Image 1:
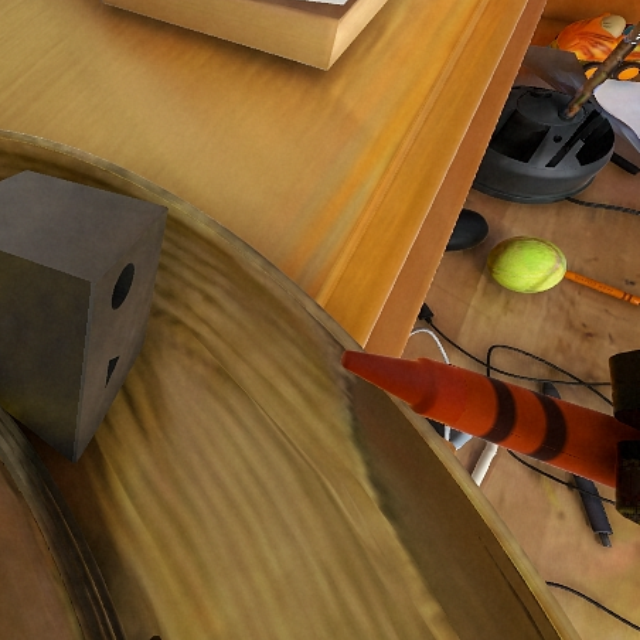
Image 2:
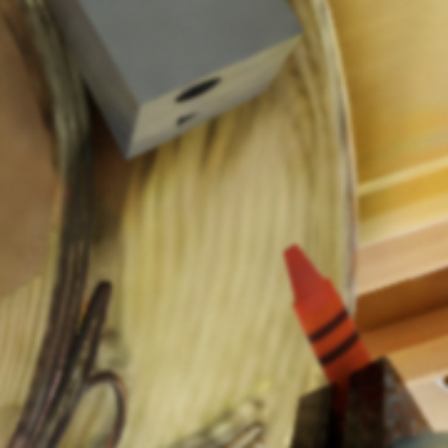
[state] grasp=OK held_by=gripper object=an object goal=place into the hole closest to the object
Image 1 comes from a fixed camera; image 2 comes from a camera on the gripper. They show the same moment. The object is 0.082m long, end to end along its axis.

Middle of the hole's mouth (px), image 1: (123, 286)
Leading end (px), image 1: (341, 357)
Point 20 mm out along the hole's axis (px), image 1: (238, 325)
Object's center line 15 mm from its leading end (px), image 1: (468, 401)
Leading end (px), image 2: (289, 245)
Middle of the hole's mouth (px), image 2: (198, 90)
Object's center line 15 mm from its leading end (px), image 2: (324, 317)
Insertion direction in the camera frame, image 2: [-0.51, -0.86, 0.03]
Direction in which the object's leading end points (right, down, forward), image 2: [-0.46, -0.88, 0.11]
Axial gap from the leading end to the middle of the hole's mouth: 34.8 mm
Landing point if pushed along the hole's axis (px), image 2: (197, 89)
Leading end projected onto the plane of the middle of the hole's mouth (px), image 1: (123, 283)

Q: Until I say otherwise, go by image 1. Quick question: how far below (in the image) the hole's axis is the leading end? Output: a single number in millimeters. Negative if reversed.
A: -0.4

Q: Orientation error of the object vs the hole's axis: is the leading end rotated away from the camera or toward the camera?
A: Away

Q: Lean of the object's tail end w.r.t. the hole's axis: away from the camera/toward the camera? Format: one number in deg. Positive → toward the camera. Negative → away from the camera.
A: 5
